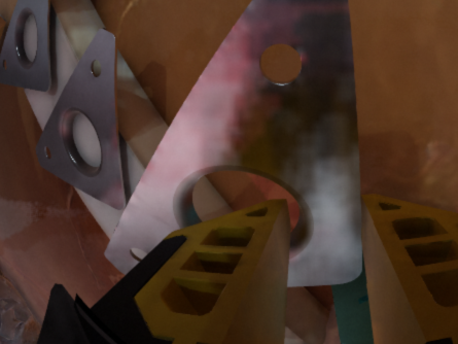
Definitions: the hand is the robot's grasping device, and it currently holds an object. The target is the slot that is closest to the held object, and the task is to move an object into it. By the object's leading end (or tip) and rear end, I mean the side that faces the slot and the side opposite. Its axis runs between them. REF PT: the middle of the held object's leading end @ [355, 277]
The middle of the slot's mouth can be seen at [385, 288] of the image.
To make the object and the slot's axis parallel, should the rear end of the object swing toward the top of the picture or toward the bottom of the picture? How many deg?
1° down
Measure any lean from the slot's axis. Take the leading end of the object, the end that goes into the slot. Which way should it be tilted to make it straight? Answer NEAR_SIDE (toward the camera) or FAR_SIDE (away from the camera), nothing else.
FAR_SIDE
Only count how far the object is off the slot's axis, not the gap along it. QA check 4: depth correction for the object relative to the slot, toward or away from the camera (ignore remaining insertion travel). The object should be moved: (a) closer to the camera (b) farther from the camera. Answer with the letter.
b
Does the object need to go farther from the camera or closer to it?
Farther from the camera, by 3 mm.
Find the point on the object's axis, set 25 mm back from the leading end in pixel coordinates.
[300, 252]
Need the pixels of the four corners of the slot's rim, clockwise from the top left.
[358, 298], [413, 270], [415, 276], [359, 304]
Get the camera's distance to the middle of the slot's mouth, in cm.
14.4 cm
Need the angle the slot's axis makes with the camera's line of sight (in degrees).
35
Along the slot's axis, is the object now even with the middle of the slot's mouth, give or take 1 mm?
no
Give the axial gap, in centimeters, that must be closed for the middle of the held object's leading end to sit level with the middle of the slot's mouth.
2.5 cm
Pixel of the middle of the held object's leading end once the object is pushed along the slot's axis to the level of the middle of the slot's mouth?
[391, 290]
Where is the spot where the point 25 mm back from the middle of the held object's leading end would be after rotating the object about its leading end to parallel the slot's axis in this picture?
[307, 257]
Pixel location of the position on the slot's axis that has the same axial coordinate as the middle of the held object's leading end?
[349, 275]
